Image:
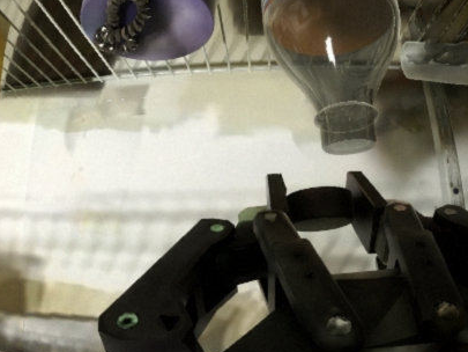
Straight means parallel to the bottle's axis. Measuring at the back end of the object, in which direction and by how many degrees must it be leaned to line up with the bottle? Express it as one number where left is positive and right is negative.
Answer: +2.2°
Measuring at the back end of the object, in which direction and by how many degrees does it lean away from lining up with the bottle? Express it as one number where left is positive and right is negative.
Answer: -2.2°
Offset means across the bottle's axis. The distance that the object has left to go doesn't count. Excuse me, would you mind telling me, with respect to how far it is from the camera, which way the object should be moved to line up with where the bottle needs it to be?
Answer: Nearer the camera
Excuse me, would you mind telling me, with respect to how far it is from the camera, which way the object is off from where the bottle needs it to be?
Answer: Too far from the camera
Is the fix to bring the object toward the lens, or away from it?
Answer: Toward the lens, 6.9 mm.
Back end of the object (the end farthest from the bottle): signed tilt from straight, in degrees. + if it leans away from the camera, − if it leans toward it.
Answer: -6.9°
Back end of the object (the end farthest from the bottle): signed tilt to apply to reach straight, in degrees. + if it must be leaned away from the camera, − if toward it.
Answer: 6.9°
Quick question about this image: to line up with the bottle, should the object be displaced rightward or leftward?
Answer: It should be displaced rightward.
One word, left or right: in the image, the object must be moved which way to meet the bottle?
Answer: right
